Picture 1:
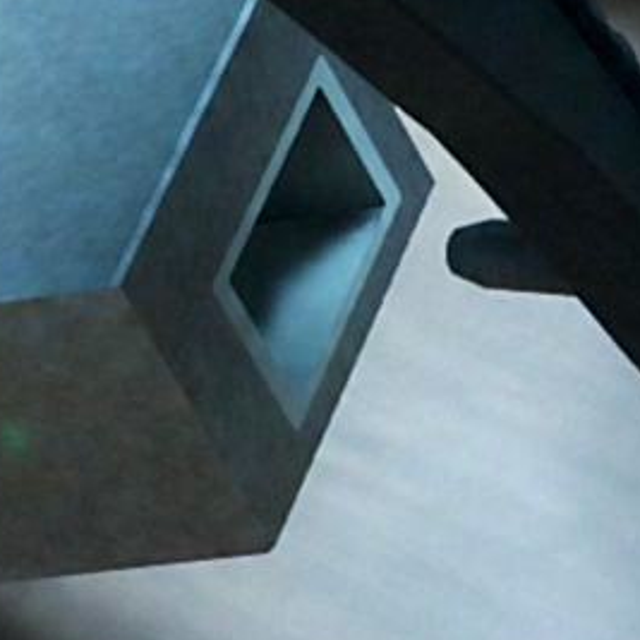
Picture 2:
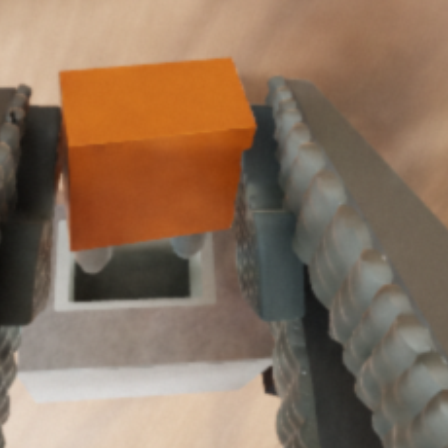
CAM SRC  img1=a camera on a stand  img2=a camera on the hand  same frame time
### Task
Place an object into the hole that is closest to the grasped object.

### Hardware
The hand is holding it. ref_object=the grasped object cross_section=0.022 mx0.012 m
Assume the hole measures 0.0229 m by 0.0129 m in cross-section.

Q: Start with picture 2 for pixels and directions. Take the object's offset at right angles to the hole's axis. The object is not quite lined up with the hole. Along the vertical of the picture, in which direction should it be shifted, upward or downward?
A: Upward
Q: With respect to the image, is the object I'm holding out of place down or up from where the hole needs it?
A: down
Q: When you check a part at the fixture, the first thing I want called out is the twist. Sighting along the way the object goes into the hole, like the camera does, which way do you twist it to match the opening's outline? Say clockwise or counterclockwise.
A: clockwise
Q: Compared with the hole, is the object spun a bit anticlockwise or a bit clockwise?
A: anticlockwise
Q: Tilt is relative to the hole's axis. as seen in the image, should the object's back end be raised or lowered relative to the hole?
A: it should be lowered.
